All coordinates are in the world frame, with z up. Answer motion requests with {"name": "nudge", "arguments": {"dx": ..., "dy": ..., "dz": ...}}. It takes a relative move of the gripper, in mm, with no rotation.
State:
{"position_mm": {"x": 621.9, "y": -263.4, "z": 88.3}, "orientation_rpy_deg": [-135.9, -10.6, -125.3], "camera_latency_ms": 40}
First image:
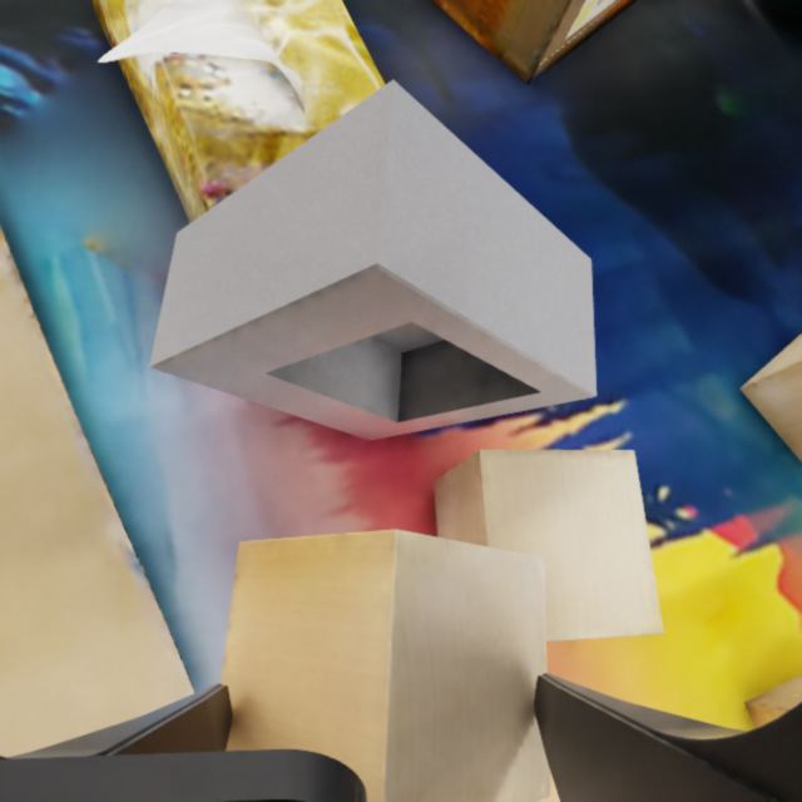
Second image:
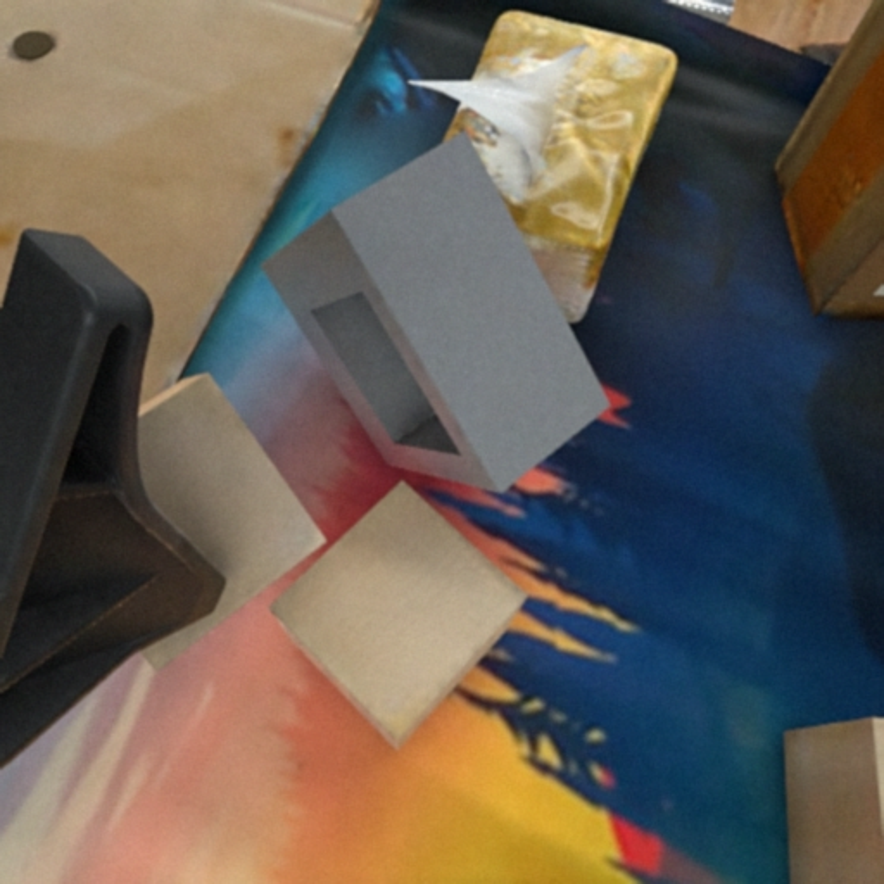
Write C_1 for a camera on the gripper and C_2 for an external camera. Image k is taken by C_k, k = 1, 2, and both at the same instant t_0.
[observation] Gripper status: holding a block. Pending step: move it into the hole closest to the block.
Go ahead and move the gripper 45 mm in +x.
{"name": "nudge", "arguments": {"dx": 45.0, "dy": 0.0, "dz": 0.0}}
